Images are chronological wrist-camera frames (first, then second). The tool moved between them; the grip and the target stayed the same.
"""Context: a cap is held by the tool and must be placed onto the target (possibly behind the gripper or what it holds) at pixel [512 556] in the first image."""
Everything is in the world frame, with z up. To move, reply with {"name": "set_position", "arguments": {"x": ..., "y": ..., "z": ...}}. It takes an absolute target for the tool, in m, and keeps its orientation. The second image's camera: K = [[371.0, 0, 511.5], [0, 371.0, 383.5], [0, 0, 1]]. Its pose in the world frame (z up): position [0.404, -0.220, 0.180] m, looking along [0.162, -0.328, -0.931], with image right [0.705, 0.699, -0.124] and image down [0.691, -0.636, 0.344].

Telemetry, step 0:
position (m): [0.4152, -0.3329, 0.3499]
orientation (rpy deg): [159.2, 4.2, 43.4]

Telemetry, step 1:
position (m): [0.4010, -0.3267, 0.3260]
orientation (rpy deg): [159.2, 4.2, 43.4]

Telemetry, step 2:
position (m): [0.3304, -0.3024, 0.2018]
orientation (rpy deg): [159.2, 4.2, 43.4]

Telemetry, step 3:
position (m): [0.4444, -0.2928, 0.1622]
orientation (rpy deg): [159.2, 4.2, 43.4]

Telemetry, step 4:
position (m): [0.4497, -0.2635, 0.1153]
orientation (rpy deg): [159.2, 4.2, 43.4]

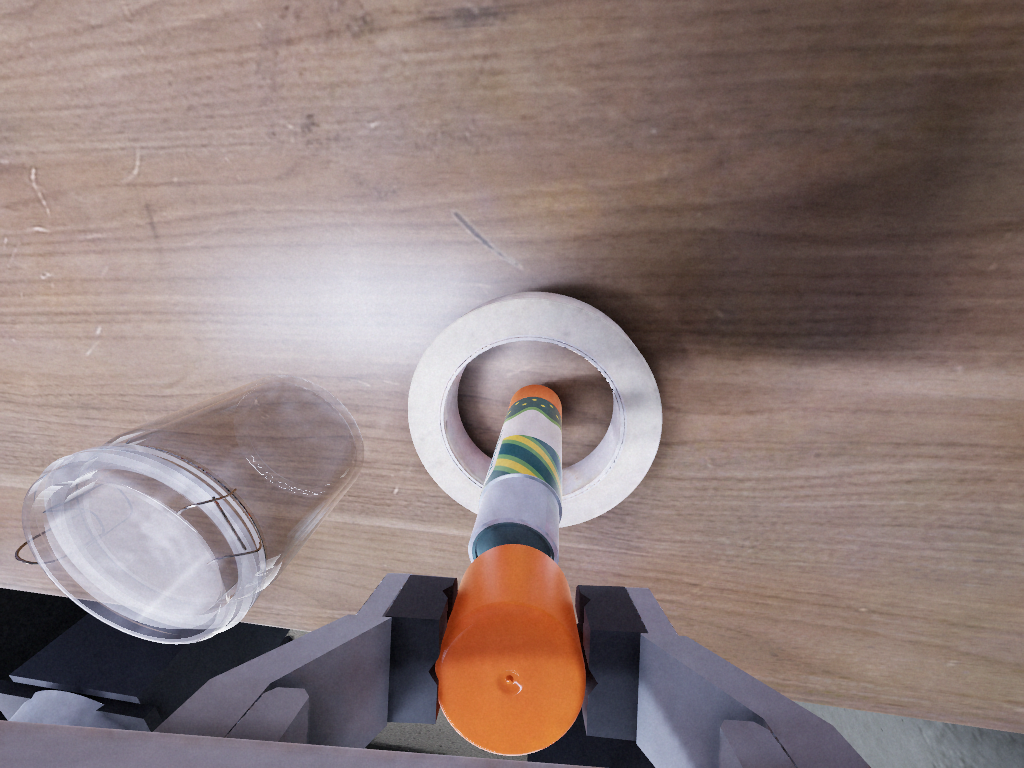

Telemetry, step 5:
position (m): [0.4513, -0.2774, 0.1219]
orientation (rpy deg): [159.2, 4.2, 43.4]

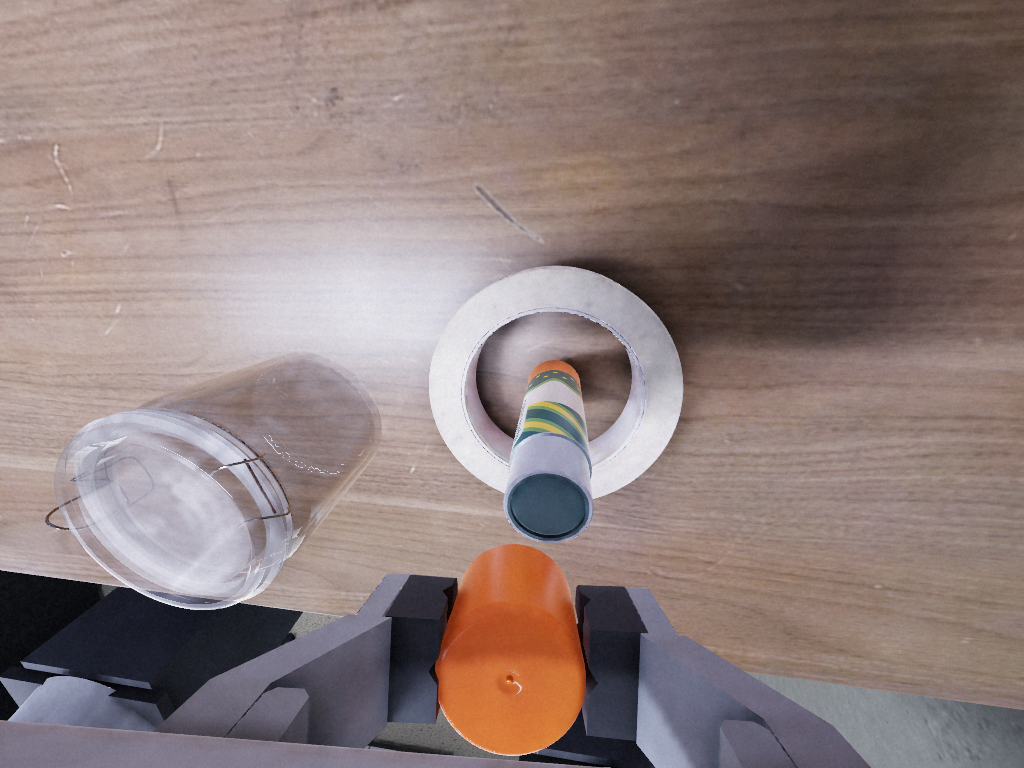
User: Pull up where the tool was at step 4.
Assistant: [0.4497, -0.2635, 0.1153]
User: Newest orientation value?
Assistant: [159.2, 4.2, 43.4]
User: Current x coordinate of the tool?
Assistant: 0.4513
